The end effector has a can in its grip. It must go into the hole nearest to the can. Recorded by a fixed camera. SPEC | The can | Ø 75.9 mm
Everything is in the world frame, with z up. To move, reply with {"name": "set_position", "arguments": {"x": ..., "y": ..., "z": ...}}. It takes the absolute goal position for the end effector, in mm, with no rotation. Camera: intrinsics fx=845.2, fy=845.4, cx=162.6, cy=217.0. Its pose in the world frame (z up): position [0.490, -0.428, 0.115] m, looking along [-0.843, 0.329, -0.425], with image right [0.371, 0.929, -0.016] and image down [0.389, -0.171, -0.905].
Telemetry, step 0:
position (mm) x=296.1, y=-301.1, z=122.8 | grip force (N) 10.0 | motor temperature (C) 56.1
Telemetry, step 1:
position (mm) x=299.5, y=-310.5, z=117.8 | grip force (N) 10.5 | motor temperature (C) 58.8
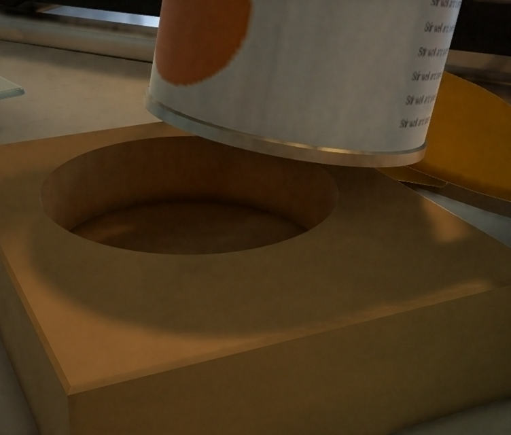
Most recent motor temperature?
58.8 C
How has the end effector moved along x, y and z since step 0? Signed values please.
x=3.4, y=-9.4, z=-5.0
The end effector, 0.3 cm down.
{"name": "set_position", "arguments": {"x": 299.5, "y": -310.5, "z": 114.8}}
